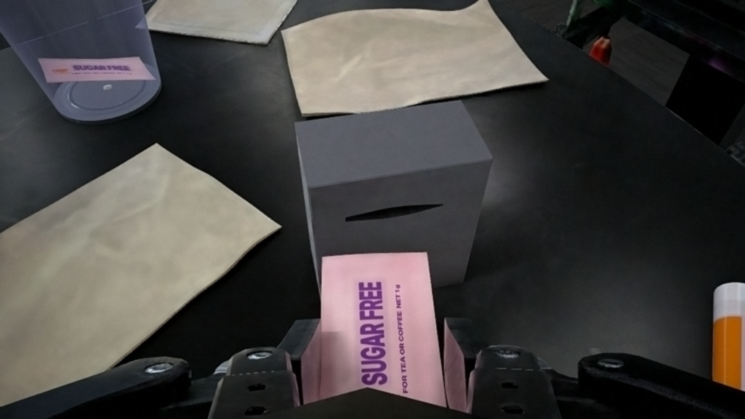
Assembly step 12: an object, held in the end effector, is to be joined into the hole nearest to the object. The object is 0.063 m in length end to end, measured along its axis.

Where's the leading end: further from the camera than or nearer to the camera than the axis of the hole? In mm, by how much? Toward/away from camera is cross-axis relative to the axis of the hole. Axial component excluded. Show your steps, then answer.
Leading end at [374, 253], hole at [395, 212]
Gap along the axis ≈ 22.8 mm
Pushed straight in, it lands at [360, 204]
Its miss has a component of 17.6 px nearer to the camera
Scale that way ≈ 1.76 px/mm
Offset = 17.6 / 1.76 = 10.0 mm
Final answer: nearer, 10.0 mm

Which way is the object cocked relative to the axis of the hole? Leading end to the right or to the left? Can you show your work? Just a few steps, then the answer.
Leading end at [374, 253]
30 mm back along its center line: [378, 337]
If it were straight, that would be at [397, 332]
The difference has a component of 19.1 px to the left
At about 3.36 px/mm, that's 19.1 / 3.36 = 5.7 mm
Its tail end leans asin(5.7 / 30) = 11° that way, so its leading end points to the right
Final answer: right

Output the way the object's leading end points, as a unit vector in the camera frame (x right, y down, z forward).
[-0.04, -0.78, 0.63]

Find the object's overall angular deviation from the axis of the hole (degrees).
11°
